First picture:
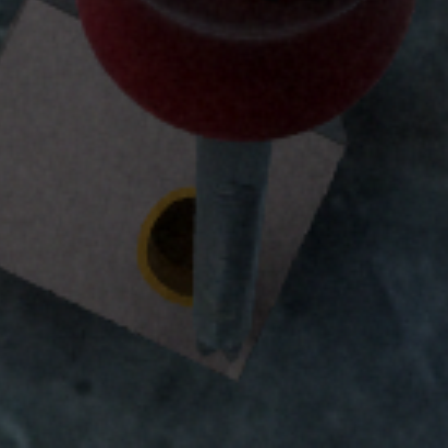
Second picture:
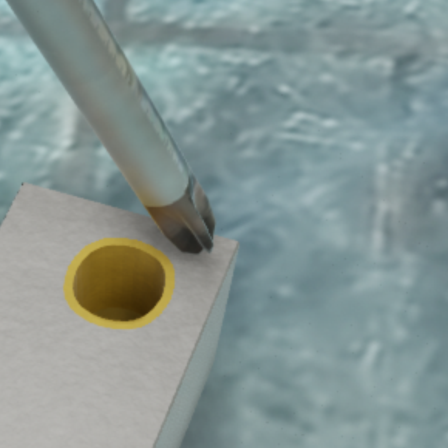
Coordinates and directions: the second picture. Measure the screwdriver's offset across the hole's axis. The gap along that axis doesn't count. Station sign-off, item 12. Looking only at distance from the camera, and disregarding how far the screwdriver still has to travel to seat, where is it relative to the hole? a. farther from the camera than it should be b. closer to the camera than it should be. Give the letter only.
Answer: a
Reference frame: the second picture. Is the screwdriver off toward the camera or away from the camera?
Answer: away from the camera
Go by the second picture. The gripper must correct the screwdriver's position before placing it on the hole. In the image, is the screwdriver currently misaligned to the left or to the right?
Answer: To the right
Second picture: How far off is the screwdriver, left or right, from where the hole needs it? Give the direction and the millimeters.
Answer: 9 mm right
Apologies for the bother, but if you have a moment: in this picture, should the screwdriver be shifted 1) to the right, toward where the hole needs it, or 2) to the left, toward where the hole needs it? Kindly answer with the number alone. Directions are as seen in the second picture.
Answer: 2
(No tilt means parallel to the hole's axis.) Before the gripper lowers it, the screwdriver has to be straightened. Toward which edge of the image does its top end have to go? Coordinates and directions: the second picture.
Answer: Right
